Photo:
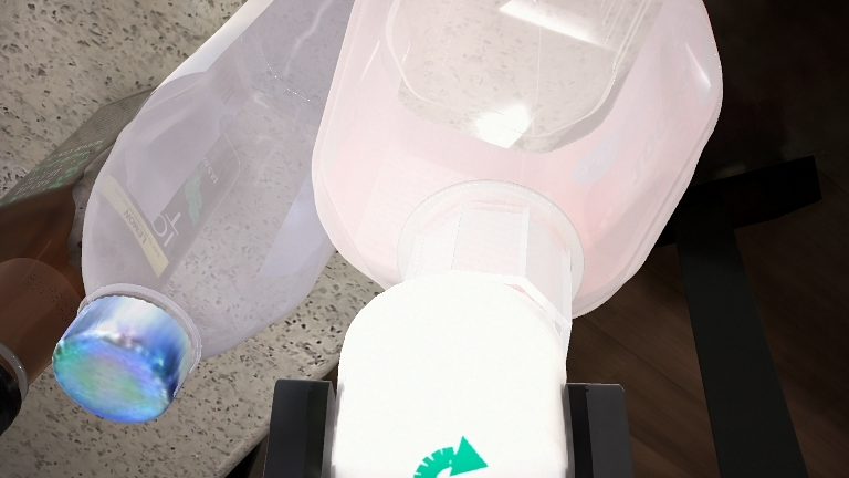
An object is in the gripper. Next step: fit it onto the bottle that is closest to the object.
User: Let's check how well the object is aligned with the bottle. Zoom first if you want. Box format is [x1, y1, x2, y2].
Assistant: [290, 78, 690, 478]
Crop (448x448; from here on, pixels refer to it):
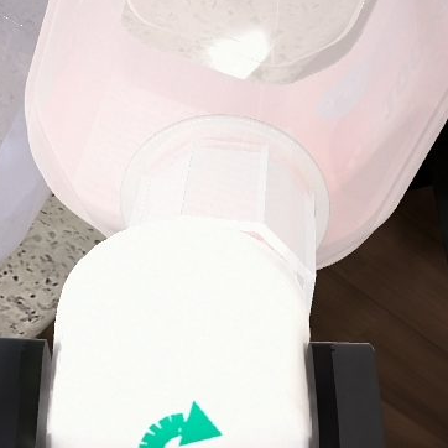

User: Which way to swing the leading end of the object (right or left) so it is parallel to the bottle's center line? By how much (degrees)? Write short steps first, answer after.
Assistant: Leading end at (181, 321)
20 mm back along its center line: (181, 436)
If it were straight, that would be at (163, 436)
The difference has a component of 17.9 px right
At about 8.77 px/mm, that's 17.9 / 8.77 = 2.0 mm
Its rear end leans asin(2.0 / 20) = 6° that way, so its leading end points left
Answer: 6° right

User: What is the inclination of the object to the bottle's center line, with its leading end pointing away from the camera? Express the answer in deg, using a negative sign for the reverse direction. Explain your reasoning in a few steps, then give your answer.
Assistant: If it were straight, the object would be seen about 41° from end-on
It's seen about 41° from end-on
Its rear end leans 41 - 41 = 0°
Answer: 0
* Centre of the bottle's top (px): (214, 296)
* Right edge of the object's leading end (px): (306, 331)
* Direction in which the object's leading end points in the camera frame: [0.03, -0.54, 0.84]
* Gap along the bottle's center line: 5.6 mm
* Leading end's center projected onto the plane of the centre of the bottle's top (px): (186, 294)
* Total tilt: 6°
